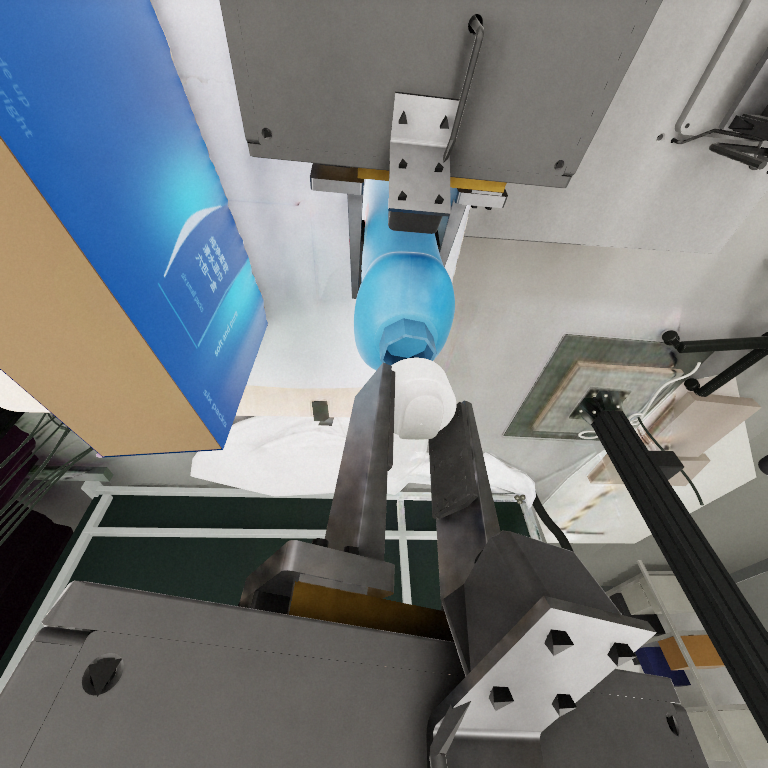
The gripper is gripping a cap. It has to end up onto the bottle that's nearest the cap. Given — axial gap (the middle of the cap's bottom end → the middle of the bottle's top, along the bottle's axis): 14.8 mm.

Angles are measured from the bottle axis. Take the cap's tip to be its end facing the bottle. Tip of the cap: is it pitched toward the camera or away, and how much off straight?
Away, 10°

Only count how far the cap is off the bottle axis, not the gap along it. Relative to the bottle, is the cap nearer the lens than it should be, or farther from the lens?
Farther

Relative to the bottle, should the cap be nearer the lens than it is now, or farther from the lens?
Nearer

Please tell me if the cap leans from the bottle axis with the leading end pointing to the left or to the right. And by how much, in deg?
3 deg left

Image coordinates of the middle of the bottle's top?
(408, 356)

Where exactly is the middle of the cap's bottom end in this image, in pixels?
(412, 387)

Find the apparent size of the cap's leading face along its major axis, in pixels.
70

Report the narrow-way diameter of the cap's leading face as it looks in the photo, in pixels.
56

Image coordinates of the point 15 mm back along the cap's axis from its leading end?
(417, 408)

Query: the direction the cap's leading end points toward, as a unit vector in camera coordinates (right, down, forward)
[-0.07, -0.58, 0.81]

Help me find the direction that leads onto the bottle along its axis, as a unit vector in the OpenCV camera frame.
[-0.03, -0.71, 0.70]

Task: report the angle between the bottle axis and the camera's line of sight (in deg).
42

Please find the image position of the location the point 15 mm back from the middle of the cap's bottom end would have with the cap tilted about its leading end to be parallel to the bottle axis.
(416, 413)

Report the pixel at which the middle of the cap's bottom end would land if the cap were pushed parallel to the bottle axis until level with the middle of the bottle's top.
(410, 365)

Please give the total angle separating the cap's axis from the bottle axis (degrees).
10
